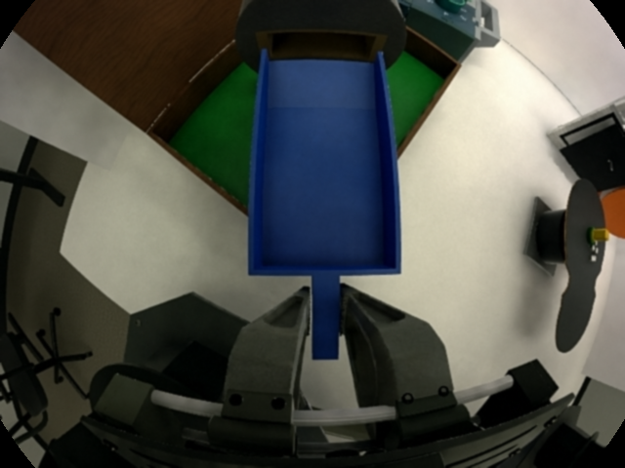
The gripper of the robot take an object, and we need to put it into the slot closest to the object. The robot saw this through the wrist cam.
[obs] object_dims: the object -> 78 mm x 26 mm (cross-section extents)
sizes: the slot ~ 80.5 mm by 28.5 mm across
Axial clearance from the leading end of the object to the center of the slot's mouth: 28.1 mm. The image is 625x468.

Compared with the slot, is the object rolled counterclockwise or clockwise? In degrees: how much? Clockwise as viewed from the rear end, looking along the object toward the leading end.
Counterclockwise, 1 degree

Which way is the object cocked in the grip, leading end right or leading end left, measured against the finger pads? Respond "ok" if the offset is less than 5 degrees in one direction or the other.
ok

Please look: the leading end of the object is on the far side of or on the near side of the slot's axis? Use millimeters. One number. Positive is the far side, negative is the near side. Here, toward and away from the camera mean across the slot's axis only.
-12.3

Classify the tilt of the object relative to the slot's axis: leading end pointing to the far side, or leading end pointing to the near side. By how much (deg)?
Far side, 1 degree
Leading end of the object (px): (321, 59)
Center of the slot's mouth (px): (321, 44)
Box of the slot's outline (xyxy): [267, 33, 376, 59]
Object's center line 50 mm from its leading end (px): (323, 119)
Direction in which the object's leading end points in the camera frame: [0.00, -1.00, 0.05]
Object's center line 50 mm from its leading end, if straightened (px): (324, 119)
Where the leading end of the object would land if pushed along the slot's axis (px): (320, 34)
